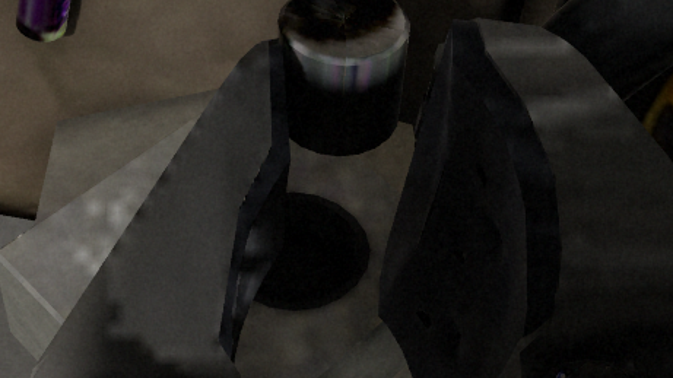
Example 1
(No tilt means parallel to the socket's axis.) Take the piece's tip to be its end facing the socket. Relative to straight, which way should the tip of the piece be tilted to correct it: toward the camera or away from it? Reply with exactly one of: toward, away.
away
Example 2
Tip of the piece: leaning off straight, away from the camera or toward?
Toward
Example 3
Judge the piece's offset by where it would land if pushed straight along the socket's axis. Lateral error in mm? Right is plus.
4 mm
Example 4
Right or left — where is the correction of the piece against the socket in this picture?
Left
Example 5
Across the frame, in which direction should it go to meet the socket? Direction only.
left
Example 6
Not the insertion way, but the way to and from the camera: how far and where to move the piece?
3 mm farther from the camera
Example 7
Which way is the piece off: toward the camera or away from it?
Toward the camera, 3 mm.
